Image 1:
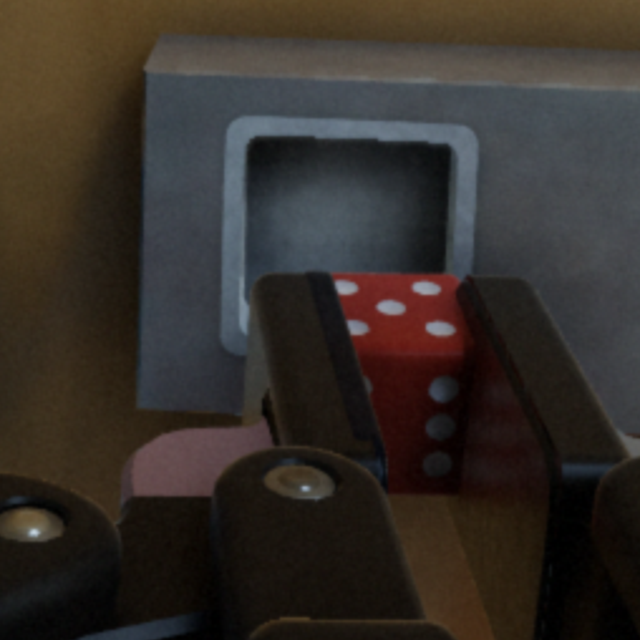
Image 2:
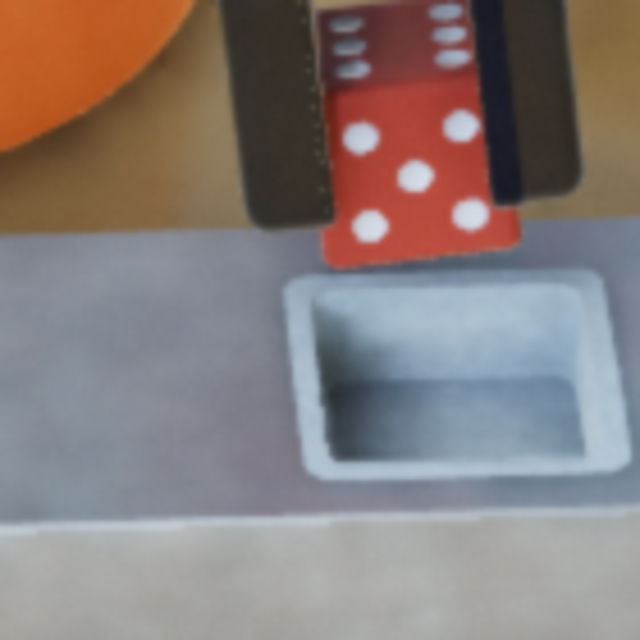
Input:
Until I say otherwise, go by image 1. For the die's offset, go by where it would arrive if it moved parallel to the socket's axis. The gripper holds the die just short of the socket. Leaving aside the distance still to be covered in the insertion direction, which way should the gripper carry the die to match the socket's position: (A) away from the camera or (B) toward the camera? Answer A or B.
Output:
B
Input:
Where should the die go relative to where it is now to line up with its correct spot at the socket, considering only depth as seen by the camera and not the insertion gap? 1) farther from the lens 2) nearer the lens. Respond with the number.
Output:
2
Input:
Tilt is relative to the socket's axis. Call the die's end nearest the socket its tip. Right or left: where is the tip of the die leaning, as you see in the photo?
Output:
left
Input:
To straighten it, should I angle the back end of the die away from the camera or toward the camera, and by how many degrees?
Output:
Toward the camera, 10 degrees
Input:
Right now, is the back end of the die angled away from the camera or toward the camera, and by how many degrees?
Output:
Away from the camera, 10 degrees
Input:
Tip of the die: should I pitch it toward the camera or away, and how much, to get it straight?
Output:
Away, 10°
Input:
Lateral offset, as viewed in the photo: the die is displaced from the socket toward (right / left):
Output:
Right
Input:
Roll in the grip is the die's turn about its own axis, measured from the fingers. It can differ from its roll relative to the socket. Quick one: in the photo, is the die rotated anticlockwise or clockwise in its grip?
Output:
It's rotated anticlockwise in its grip.
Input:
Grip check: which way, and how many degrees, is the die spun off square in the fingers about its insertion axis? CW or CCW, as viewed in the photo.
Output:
CCW 2°
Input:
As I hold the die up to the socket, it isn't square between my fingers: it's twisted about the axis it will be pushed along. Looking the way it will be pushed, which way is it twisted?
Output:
Counterclockwise
